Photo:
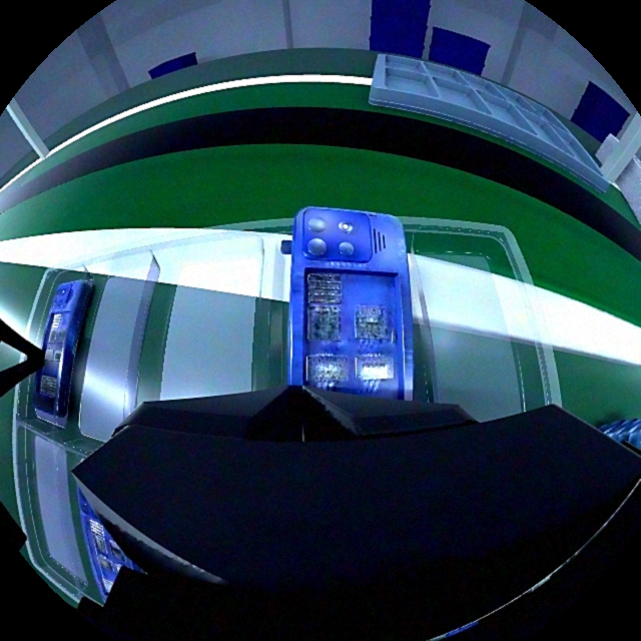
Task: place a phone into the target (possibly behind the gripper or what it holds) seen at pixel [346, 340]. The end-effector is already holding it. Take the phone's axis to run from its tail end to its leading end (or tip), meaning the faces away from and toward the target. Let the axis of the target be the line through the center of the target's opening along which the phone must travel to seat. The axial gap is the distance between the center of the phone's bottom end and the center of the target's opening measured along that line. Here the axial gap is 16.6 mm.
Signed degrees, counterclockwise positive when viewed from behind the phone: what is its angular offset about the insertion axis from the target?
-1.5
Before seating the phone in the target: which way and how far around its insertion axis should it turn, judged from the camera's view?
counterclockwise 1.5°
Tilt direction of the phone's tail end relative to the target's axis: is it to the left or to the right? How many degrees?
Right, 10.9°
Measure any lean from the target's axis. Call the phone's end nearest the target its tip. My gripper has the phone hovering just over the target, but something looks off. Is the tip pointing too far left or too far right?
Too far left.
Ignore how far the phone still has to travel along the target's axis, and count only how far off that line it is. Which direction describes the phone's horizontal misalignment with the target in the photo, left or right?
Left
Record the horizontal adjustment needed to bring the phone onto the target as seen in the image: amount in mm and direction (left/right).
1.4 mm right
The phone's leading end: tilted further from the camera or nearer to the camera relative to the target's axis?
Further
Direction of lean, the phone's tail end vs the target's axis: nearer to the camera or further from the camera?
Nearer
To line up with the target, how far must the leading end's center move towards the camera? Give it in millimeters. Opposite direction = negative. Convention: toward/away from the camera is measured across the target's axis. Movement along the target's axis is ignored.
-8.7
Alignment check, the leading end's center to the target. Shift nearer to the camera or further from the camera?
Further
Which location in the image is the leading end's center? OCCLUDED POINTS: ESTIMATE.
(342, 346)
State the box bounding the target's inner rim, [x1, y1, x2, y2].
[269, 225, 432, 492]
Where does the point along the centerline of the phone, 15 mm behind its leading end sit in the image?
(349, 343)
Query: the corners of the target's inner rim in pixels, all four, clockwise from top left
(275, 229), (397, 225), (432, 481), (269, 492)
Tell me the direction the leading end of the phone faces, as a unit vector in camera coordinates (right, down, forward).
[-0.12, 0.16, 0.98]
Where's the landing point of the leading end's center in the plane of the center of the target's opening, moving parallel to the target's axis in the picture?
(340, 355)
